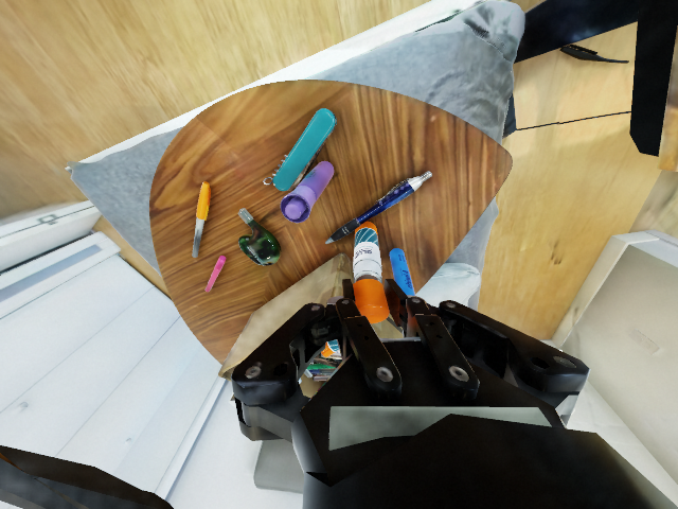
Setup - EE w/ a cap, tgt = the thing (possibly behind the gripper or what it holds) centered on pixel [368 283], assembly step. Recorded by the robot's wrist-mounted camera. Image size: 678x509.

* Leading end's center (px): [366, 288]
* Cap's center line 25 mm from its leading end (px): [370, 315]
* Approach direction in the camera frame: [0.11, -0.56, 0.82]
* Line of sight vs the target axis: 42 degrees
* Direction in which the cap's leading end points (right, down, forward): [-0.03, -0.68, 0.73]
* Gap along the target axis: 0.43 cm
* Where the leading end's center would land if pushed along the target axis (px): [366, 285]
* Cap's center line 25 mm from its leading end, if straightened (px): [366, 312]

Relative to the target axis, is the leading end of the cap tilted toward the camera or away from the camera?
Toward

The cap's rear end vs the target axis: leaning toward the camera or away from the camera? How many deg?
Away, 10 degrees

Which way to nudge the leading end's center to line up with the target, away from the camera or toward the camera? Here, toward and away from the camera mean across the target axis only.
Toward

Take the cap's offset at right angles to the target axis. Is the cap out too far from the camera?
Yes

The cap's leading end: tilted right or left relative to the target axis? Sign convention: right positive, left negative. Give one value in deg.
-7

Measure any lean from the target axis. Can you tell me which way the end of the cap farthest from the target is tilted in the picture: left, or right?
Right
